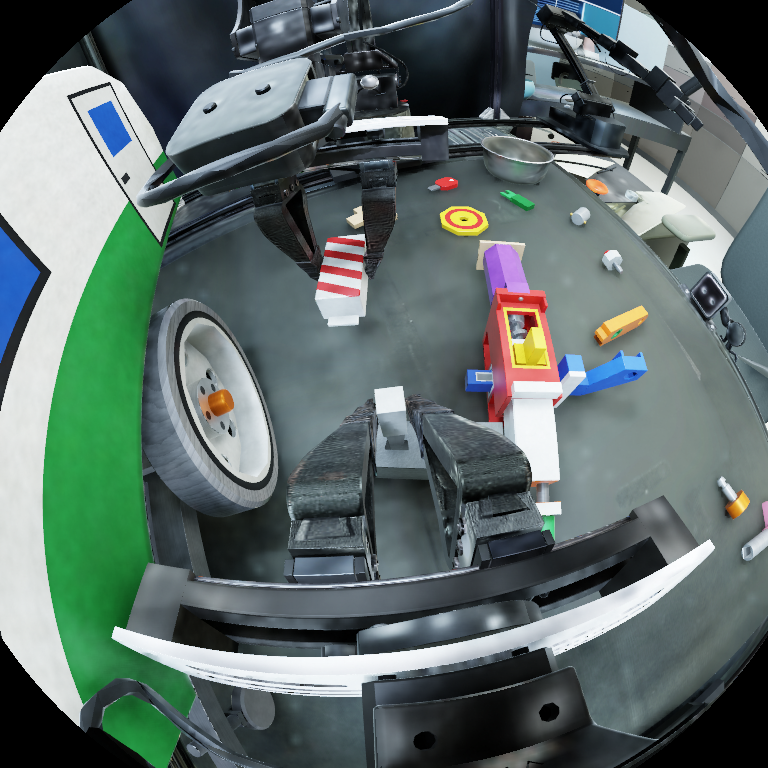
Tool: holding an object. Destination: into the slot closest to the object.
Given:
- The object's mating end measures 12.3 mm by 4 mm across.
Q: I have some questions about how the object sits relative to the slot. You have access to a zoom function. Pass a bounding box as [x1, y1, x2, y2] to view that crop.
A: [350, 380, 450, 480]
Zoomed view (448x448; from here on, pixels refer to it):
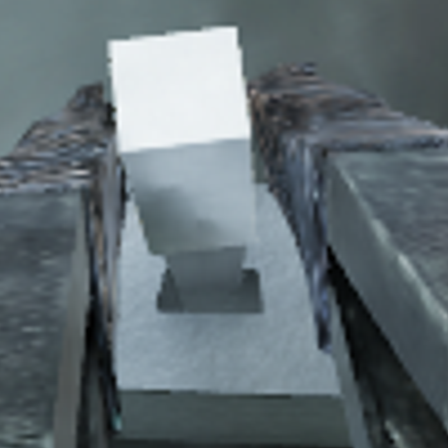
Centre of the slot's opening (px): (210, 290)
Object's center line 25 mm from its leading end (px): (200, 221)
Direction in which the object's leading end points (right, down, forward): [0.08, 0.45, 0.89]
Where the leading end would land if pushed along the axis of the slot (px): (209, 278)

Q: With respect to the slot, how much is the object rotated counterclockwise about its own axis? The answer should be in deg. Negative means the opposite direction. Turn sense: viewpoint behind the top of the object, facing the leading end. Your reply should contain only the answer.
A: 10

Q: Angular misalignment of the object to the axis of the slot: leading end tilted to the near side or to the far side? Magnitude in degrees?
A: 0°

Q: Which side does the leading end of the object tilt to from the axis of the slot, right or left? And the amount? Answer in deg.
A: 1° left

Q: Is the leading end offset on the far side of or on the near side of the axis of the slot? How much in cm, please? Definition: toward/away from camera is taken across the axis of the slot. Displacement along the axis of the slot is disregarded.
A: 0.18 cm to the far side

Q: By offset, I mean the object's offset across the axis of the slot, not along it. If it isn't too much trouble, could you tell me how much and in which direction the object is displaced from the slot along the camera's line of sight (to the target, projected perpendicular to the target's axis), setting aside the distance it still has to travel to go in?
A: 1.8 mm away from the camera
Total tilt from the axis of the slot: 1°
